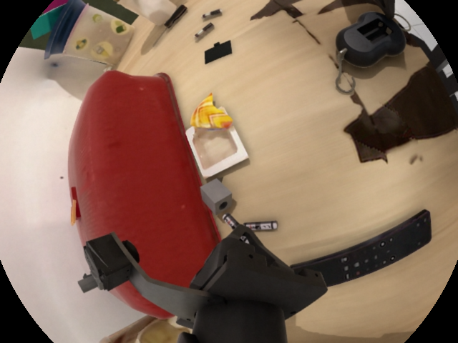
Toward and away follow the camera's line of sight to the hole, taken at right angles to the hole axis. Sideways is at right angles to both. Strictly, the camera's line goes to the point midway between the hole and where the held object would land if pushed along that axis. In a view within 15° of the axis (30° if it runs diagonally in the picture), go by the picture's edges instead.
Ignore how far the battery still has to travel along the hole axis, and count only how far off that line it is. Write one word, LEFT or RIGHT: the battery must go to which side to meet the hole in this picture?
RIGHT
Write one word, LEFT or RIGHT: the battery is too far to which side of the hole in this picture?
LEFT
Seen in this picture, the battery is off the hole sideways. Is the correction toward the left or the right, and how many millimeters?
Toward the right, 5.9 mm
